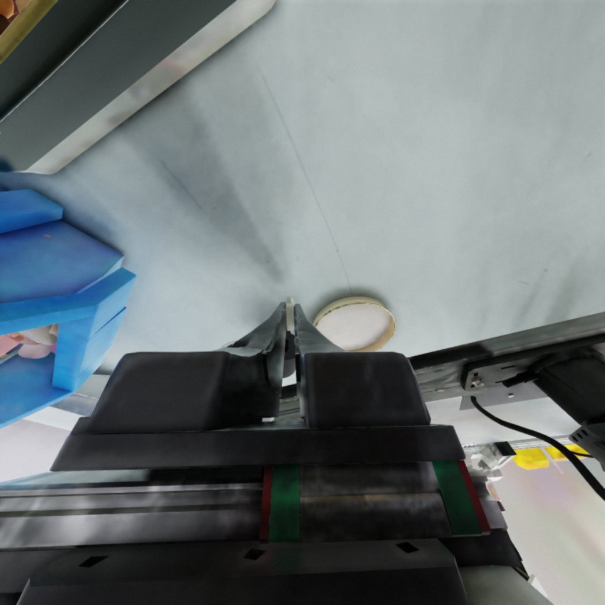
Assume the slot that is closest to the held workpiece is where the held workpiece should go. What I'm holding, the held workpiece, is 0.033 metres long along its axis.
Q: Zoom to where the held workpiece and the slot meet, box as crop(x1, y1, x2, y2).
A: crop(250, 270, 350, 370)
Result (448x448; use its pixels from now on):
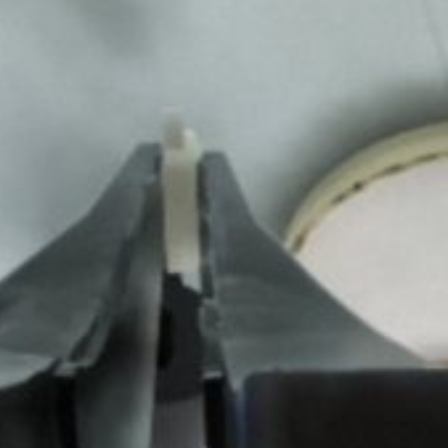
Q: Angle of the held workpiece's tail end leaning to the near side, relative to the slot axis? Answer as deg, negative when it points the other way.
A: -8
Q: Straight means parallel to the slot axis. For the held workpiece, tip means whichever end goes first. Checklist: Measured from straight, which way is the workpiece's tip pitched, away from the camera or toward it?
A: The tip is pitched 8° toward the camera.
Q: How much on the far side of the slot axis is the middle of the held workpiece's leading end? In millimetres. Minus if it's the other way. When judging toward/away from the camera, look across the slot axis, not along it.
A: 2
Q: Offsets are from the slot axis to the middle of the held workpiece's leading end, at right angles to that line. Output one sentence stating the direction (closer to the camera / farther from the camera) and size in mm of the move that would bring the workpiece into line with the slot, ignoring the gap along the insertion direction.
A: Move it 2 mm closer to the camera.
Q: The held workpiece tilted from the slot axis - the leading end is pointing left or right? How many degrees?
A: Right, 9 deg
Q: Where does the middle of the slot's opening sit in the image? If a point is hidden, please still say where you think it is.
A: [156, 336]
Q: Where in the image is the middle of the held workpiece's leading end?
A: [183, 260]
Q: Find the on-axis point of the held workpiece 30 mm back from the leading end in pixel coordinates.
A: [179, 125]
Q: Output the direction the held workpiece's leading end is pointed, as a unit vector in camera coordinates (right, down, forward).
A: [-0.01, 0.86, 0.51]
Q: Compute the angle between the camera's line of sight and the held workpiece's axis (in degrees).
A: 51 deg
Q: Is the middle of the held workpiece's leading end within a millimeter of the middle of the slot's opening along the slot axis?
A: No
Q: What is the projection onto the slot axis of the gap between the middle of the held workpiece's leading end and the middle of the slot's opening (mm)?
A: 22 mm
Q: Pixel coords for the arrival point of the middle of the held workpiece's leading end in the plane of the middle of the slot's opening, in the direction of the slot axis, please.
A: [170, 330]
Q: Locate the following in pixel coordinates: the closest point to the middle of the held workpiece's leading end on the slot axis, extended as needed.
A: [168, 266]
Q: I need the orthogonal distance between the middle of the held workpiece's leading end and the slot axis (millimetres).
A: 3 mm
